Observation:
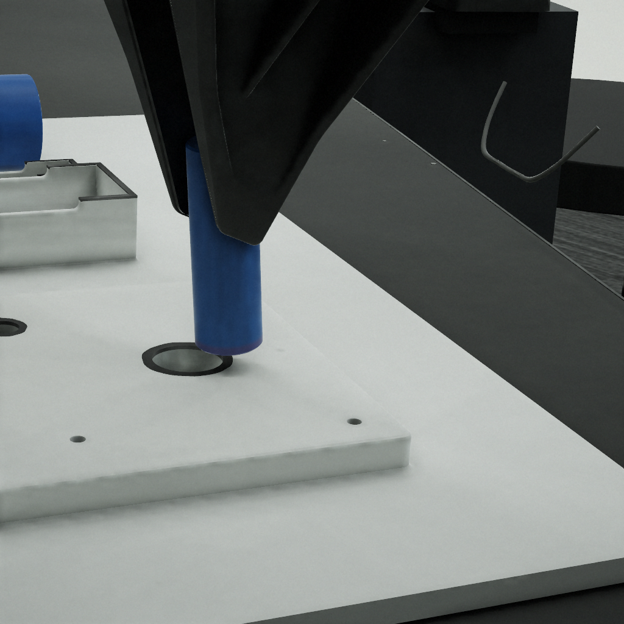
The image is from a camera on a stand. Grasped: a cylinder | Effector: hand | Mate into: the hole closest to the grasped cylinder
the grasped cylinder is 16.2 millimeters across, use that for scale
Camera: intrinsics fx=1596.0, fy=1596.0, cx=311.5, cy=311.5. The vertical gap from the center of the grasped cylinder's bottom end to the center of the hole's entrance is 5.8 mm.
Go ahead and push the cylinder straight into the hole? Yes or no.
No. Swing the cylinder's upper end 4 degrees right and 3 degrees away from the camera, pivoting on its bottom. Move the cylinder 10 mm left and 3 mm away from the camera. Then guide it straight in.

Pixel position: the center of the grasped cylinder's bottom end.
[228, 342]

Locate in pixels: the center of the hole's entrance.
[187, 358]

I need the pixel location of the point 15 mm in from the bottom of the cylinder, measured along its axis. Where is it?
[226, 284]

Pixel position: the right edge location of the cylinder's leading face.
[262, 341]

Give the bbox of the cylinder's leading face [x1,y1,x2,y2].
[195, 328, 262, 356]

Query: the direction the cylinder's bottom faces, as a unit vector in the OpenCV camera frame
[0.02, 0.92, 0.40]

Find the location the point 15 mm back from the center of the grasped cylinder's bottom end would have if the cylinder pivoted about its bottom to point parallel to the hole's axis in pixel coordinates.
[231, 282]

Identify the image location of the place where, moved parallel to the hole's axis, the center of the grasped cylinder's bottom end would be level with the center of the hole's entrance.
[228, 364]
